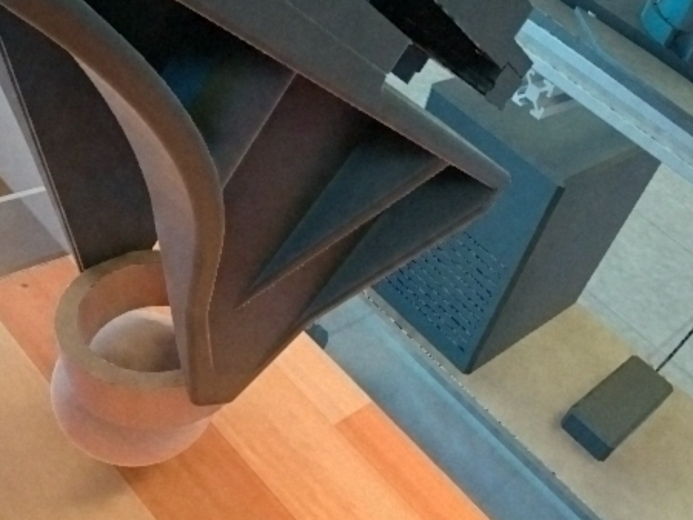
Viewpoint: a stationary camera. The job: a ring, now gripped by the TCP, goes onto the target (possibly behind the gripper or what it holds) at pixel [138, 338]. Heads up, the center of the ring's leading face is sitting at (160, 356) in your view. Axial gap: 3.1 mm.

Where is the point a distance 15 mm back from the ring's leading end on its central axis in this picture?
(157, 315)
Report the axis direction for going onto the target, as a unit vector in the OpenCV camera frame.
[-0.29, 0.66, 0.69]
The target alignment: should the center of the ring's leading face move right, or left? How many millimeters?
left, 5 mm
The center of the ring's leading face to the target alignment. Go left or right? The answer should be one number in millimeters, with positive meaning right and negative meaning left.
-5
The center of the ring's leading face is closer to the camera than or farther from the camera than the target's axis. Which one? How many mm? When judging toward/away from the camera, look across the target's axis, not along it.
closer, 8 mm
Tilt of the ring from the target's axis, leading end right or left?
right
